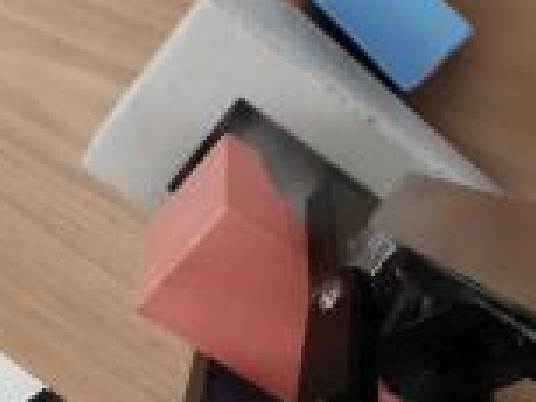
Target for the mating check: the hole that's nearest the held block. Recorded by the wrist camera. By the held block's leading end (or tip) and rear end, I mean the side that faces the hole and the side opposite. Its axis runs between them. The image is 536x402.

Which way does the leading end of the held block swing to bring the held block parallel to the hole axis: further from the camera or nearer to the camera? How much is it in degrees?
Further, 4°
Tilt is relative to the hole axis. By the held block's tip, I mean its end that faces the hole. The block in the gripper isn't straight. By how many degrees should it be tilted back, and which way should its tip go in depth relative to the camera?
4°, tip away from the camera
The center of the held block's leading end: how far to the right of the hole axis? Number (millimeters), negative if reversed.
-5
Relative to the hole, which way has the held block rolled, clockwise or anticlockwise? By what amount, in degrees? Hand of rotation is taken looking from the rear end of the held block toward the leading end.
Clockwise, 1°
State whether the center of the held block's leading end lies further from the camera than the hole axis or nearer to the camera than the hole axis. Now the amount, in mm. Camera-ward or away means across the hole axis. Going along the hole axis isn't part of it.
Further, 3 mm
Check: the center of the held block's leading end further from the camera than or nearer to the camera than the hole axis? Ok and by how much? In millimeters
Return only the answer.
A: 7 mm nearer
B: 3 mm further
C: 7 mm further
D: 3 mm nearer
B
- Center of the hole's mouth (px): (296, 208)
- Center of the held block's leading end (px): (286, 241)
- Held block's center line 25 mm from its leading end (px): (297, 321)
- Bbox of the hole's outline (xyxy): [165, 96, 421, 310]
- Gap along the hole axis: 8 mm
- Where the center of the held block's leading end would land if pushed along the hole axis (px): (282, 223)
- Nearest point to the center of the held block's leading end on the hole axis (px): (301, 224)
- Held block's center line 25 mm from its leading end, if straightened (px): (302, 311)
